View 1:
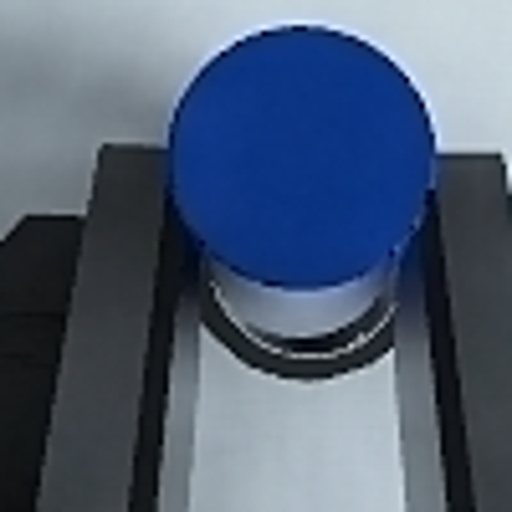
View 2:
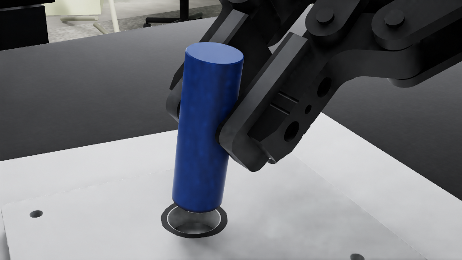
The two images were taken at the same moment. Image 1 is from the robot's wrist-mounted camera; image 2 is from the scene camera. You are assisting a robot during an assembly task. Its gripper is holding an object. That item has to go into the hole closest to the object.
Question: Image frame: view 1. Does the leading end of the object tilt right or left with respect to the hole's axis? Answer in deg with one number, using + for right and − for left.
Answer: +7
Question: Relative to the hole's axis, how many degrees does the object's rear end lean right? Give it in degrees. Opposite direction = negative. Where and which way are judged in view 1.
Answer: -7
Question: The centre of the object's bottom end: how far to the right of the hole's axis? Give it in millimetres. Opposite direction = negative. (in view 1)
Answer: -1.9
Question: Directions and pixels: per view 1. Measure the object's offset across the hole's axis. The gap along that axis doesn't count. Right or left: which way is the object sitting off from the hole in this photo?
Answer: left
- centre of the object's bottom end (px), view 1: (299, 244)
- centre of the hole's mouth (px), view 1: (308, 262)
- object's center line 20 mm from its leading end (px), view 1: (300, 216)
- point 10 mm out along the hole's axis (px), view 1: (323, 248)
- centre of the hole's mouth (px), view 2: (194, 217)
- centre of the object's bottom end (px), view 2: (197, 198)
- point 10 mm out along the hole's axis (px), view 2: (194, 191)
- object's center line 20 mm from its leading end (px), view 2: (203, 144)
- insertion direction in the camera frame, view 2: [-0.03, 0.90, 0.43]
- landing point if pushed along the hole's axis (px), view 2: (196, 220)
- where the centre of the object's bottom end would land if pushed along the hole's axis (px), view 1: (288, 256)
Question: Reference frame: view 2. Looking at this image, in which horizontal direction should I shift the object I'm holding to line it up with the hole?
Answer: To the left.
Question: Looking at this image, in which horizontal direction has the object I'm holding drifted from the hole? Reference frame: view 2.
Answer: To the right.
